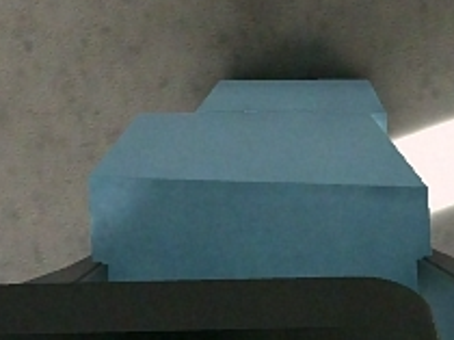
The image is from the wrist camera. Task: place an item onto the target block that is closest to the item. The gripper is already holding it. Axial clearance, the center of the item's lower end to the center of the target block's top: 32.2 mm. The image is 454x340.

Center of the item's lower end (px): [255, 226]
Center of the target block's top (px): [293, 217]
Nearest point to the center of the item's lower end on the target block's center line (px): [290, 262]
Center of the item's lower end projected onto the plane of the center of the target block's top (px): [263, 186]
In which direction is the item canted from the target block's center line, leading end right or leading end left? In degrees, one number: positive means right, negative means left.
-5
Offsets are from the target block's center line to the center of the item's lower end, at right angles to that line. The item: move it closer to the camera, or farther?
Farther
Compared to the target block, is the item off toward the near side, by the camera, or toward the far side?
Toward the near side, 8 mm.
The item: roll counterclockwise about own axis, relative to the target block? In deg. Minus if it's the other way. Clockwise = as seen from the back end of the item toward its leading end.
0
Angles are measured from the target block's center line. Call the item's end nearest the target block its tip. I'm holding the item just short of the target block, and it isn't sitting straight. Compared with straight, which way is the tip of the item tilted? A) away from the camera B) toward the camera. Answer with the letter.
A
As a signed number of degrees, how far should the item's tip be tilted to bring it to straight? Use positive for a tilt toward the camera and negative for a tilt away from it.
+2°
